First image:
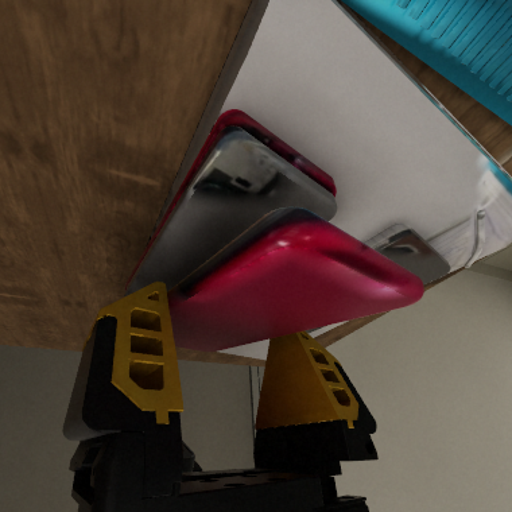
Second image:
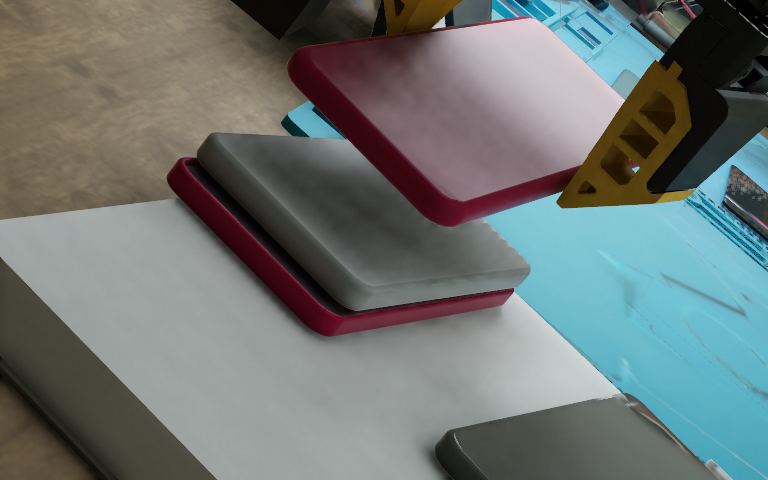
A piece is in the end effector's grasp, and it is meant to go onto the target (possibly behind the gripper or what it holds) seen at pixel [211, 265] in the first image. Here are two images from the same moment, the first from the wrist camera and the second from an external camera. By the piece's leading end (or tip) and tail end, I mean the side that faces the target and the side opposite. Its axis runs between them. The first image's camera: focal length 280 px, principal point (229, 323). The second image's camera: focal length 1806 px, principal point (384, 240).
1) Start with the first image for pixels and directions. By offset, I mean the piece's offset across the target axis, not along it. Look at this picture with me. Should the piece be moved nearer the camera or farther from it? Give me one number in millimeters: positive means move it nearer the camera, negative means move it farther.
-12.2 mm
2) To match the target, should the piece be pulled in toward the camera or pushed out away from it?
Pushed out
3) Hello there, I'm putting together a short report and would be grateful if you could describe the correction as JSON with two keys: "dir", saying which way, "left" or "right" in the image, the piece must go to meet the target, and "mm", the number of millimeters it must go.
{"dir": "left", "mm": 9.5}
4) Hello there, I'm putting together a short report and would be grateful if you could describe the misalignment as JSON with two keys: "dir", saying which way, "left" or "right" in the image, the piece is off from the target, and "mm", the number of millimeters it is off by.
{"dir": "right", "mm": 9.5}
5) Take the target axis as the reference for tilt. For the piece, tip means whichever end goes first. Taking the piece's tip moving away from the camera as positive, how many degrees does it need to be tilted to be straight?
10°
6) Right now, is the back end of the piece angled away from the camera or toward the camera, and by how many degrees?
Away from the camera, 10 degrees
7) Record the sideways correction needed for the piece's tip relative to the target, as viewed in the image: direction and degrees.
Left, 5°
